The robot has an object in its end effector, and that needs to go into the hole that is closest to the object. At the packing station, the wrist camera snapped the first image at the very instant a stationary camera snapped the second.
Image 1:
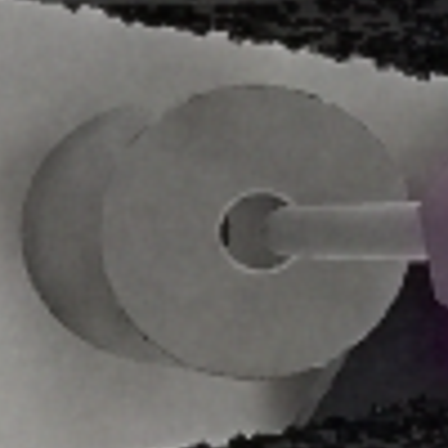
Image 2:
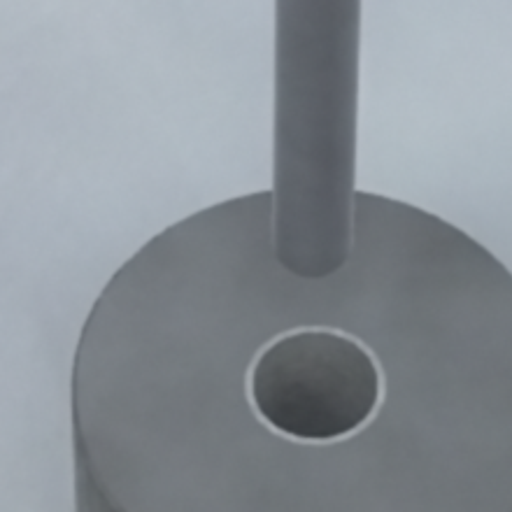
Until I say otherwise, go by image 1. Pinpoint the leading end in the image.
(285, 231)
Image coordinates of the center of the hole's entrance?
(261, 231)
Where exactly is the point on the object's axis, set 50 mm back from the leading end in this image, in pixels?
(419, 232)
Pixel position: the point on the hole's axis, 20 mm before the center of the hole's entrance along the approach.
(308, 232)
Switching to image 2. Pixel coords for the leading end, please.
(312, 252)
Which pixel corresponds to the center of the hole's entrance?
(315, 384)
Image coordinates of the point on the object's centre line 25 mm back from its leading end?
(316, 53)
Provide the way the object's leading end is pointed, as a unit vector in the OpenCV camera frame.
[-0.05, 0.54, 0.84]
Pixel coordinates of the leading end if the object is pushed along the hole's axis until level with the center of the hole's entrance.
(308, 368)
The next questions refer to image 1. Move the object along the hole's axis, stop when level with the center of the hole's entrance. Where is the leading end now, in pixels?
(248, 231)
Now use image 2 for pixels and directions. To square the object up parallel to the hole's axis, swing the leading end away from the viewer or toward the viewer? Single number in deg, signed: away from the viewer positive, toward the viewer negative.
0.6
